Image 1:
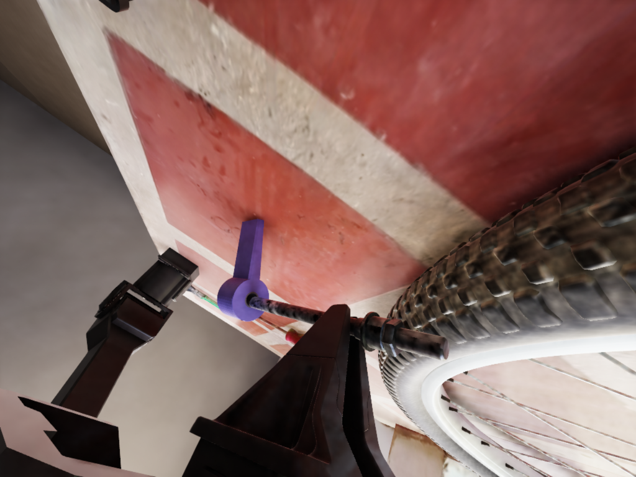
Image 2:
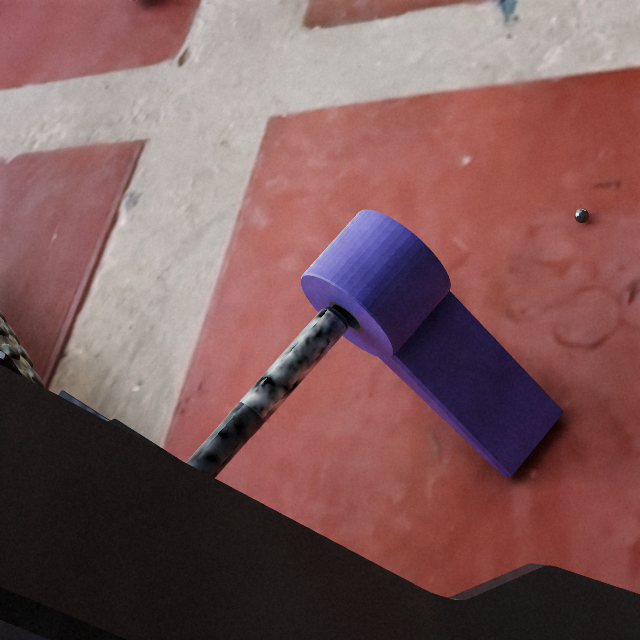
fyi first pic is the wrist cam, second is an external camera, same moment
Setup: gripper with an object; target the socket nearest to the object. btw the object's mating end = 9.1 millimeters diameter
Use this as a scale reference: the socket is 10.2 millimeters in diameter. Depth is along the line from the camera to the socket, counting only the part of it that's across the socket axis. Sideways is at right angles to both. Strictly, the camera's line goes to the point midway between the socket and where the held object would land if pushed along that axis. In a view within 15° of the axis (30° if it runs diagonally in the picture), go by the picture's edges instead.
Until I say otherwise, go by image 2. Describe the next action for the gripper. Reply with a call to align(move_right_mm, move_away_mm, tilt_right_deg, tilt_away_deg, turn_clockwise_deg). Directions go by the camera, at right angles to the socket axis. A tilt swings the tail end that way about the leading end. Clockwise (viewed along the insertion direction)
align(2.1, -0.8, 0, 1, 0)
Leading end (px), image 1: [253, 302]
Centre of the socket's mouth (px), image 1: [251, 299]
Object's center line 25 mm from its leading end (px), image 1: [271, 306]
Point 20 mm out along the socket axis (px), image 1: [266, 302]
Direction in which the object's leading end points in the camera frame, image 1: [-0.73, 0.05, 0.69]
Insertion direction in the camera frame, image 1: [-0.73, 0.05, 0.68]
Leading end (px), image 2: [337, 315]
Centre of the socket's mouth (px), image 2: [346, 317]
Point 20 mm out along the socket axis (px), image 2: [300, 368]
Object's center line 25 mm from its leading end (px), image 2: [280, 380]
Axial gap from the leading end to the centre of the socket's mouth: 1.2 mm
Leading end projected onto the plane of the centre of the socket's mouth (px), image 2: [340, 312]
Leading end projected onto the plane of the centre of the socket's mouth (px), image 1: [252, 301]
